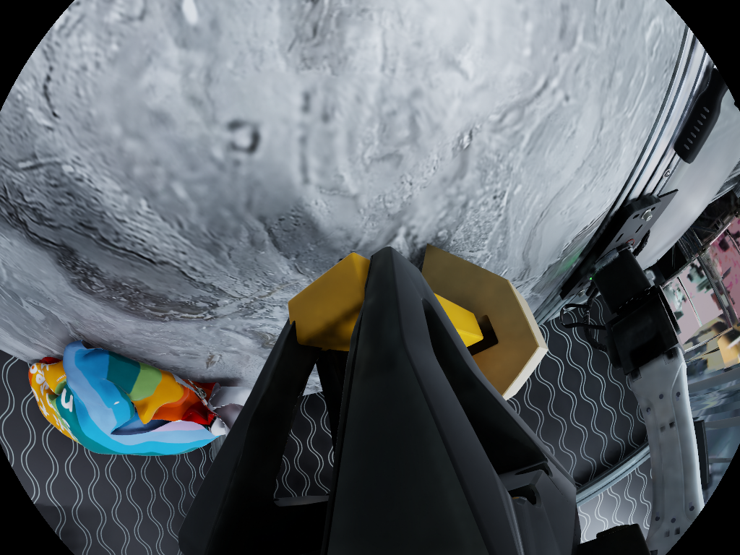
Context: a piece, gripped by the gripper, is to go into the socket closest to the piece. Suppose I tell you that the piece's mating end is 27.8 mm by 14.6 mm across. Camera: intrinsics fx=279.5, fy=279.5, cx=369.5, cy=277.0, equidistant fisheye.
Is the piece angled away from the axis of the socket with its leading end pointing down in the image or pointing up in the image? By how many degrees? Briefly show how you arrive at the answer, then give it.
Leading end at [455, 337]
50 mm back along its center line: [402, 324]
If it were straight, that would be at [400, 326]
The difference has a component of 2.7 px up in the image
At about 2.82 px/mm, that's 2.7 / 2.82 = 1.0 mm
Its back end leans asin(1.0 / 50) = 1° that way, so its leading end points down in the image
Answer: down, 1°
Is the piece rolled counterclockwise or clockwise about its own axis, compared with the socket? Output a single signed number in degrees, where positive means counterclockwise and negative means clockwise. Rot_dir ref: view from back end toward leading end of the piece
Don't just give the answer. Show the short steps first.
Across its leading end, its midline runs from [450, 324] to [460, 350]
Matched to the socket, that would run from [450, 324] to [460, 350]
So it's rolled about 0°
Answer: 0
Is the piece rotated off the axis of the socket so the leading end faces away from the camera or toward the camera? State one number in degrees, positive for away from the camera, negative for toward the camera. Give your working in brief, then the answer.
If it were straight, the piece would be seen about 23° from end-on
It's seen about 23° from end-on
Its back end leans 23 - 23 = 0°
Answer: 0
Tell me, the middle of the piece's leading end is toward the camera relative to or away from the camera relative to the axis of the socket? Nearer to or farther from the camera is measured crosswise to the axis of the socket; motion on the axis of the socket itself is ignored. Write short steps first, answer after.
Leading end at [455, 337], socket at [467, 341]
Gap along the axis ≈ 1.5 mm
Pushed straight in, it lands at [456, 337]
Its miss has a component of 11.7 px away from the camera
Scale that way ≈ 1.81 px/mm
Offset = 11.7 / 1.81 = 6.5 mm
Answer: away
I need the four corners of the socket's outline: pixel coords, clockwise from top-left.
[438, 338], [486, 313], [499, 343], [448, 366]
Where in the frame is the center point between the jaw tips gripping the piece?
[351, 295]
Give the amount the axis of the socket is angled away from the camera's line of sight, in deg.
21°
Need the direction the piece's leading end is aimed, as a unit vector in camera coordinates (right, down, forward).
[0.63, 0.27, 0.73]
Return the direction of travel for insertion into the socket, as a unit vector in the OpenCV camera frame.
[0.64, 0.25, 0.72]
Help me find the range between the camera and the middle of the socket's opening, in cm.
14.3 cm
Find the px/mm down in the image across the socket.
2.0
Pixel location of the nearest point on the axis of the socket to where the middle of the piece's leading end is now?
[466, 340]
